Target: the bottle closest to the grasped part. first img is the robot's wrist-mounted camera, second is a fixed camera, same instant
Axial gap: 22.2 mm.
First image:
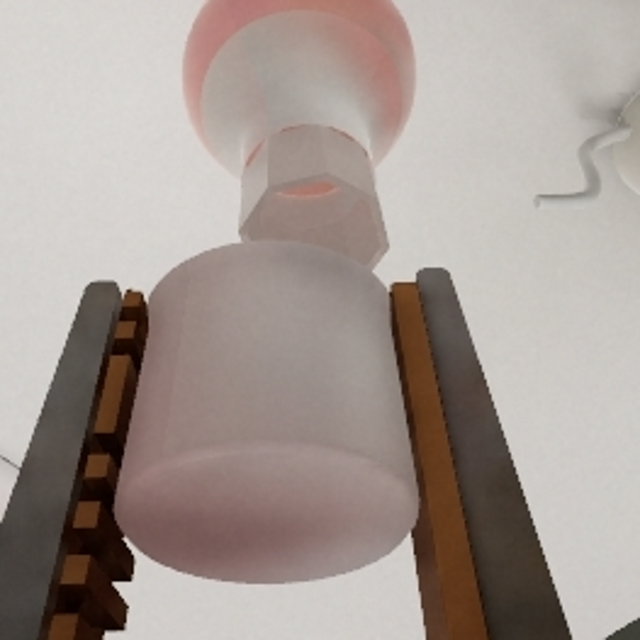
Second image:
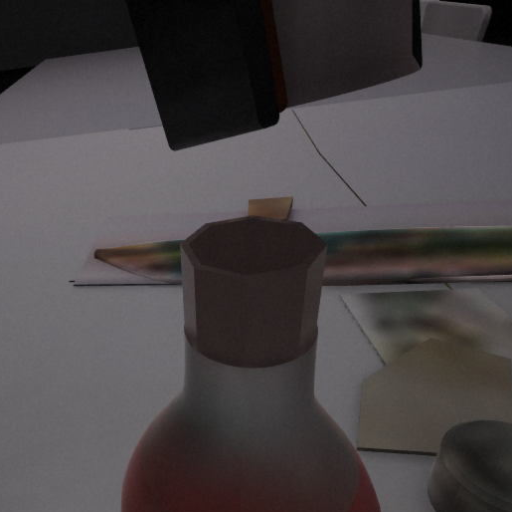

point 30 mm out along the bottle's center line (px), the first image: [330, 388]

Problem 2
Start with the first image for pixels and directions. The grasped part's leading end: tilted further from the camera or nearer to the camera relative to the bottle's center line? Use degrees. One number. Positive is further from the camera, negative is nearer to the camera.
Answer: -12.2

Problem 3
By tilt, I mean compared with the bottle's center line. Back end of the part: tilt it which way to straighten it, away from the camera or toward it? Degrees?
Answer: Toward the camera, 12.2°
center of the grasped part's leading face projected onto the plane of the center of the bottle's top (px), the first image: [271, 229]
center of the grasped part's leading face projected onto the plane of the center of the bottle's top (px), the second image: [286, 233]
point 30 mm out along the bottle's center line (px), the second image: [258, 45]
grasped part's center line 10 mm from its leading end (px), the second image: [290, 21]
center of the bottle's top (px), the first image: [314, 239]
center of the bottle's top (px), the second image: [251, 243]
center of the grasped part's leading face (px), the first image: [270, 328]
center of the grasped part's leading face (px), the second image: [297, 97]

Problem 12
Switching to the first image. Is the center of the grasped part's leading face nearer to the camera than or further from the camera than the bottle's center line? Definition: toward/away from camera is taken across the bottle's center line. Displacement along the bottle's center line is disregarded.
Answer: nearer

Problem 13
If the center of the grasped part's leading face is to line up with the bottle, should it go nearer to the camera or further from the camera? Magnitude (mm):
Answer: 2.4 mm further

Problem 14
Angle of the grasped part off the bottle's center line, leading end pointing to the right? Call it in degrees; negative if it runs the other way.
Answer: +1.4
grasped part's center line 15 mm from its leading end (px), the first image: [268, 449]
